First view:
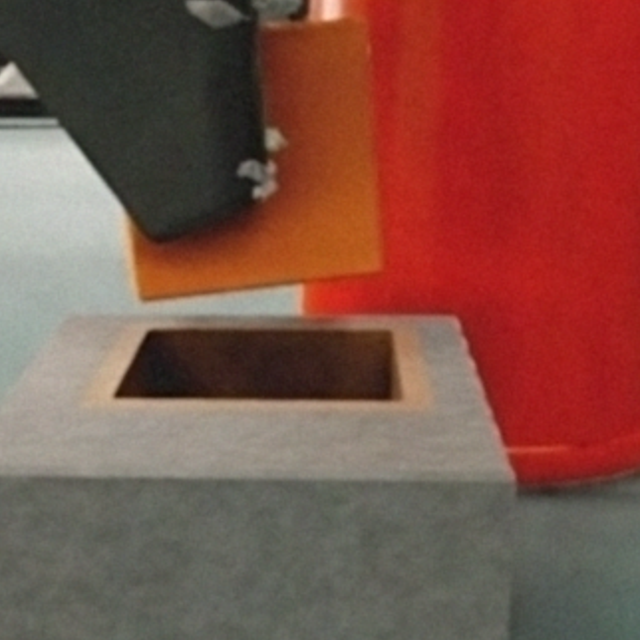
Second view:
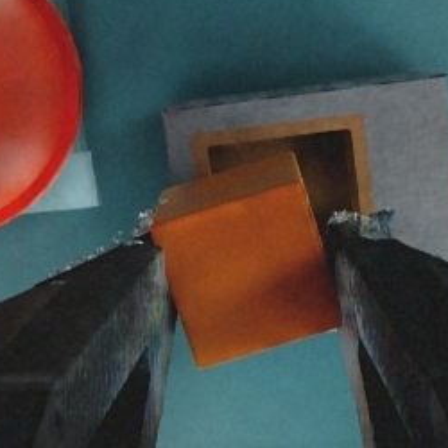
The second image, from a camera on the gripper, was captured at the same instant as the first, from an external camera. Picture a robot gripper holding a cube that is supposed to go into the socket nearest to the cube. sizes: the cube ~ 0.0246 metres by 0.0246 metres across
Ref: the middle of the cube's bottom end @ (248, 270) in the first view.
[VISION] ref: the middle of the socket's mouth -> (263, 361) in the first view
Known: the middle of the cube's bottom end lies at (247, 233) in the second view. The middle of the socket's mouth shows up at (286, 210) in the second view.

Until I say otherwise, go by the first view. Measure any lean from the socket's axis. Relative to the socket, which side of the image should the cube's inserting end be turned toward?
Left
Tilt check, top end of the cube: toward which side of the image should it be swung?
Right
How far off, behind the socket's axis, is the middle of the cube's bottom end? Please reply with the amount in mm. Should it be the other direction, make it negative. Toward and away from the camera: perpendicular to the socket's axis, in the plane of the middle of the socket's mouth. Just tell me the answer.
8
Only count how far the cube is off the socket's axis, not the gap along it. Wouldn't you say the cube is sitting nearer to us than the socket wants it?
No
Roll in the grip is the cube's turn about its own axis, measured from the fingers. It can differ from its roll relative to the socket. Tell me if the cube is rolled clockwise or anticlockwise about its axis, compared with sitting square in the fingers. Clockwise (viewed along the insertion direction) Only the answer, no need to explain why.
anticlockwise
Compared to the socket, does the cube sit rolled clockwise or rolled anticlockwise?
anticlockwise
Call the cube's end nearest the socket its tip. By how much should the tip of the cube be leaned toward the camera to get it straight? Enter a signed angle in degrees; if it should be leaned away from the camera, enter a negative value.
-2°
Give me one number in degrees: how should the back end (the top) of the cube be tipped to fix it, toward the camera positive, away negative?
+2°
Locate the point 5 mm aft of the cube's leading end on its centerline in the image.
(243, 223)
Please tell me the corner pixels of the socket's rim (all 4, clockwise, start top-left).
(147, 328), (392, 329), (405, 401), (109, 399)
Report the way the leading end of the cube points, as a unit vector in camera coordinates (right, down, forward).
[0.10, 0.96, 0.27]
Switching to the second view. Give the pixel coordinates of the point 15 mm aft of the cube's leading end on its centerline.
(248, 258)
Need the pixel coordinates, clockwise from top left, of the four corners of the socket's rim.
(204, 146), (350, 128), (367, 272), (223, 290)
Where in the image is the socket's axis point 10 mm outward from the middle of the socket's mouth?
(290, 219)
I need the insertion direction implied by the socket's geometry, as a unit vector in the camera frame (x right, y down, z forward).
[-0.01, -0.07, 1.00]
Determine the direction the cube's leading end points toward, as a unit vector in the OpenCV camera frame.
[0.01, -0.16, 0.99]
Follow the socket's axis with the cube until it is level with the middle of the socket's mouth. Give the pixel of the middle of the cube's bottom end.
(246, 225)
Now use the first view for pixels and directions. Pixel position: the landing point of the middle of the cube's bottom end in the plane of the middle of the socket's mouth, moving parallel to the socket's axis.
(248, 342)
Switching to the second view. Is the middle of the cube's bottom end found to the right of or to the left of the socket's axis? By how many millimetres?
left, 8 mm
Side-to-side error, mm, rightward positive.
-8 mm
